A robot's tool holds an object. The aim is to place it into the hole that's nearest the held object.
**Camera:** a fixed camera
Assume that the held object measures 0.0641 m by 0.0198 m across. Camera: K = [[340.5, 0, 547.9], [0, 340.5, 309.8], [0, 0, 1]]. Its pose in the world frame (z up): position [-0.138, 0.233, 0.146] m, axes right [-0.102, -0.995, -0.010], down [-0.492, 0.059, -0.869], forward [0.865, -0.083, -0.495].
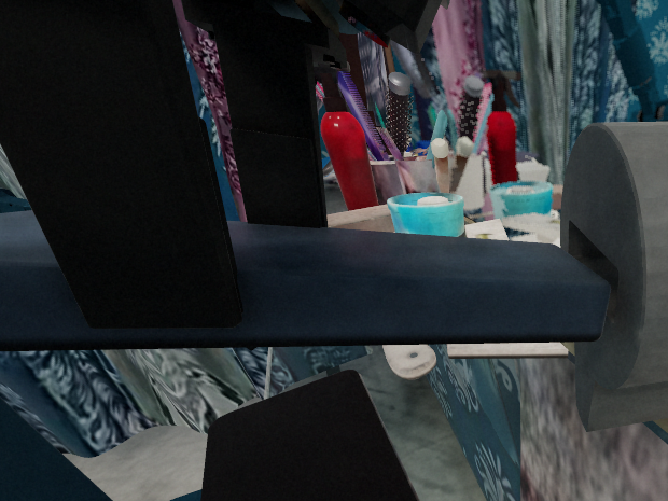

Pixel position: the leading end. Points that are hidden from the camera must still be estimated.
(577, 284)
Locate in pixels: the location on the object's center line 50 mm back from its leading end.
(445, 279)
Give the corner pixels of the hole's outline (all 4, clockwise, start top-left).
(568, 218), (619, 270), (613, 325), (568, 259)
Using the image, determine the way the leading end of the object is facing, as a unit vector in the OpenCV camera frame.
[0.96, 0.01, 0.29]
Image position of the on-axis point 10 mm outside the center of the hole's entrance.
(564, 265)
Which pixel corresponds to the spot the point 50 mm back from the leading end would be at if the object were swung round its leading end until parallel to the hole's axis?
(447, 296)
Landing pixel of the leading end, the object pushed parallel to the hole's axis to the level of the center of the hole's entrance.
(595, 282)
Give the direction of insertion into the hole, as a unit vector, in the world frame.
[0.10, -1.00, 0.00]
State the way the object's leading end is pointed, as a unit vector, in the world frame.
[0.15, -0.98, -0.16]
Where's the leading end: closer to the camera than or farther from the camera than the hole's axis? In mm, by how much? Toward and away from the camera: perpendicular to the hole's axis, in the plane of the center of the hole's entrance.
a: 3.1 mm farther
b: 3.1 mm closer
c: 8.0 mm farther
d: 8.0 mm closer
d
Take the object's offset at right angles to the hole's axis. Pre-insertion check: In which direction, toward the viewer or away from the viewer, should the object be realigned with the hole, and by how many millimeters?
Away from the viewer, 8.0 mm
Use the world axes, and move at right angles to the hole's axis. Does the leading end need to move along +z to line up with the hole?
yes
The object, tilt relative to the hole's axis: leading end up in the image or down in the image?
down
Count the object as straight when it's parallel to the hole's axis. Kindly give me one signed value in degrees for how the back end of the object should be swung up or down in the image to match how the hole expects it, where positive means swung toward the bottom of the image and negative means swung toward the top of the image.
+7°
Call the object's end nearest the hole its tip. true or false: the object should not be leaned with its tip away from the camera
true
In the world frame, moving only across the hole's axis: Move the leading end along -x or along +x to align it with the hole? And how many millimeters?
+x, 10.4 mm
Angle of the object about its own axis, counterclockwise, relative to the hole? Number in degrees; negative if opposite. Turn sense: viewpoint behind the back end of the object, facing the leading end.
7
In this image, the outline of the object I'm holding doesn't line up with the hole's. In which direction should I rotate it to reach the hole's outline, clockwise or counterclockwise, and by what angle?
Clockwise, 7°.
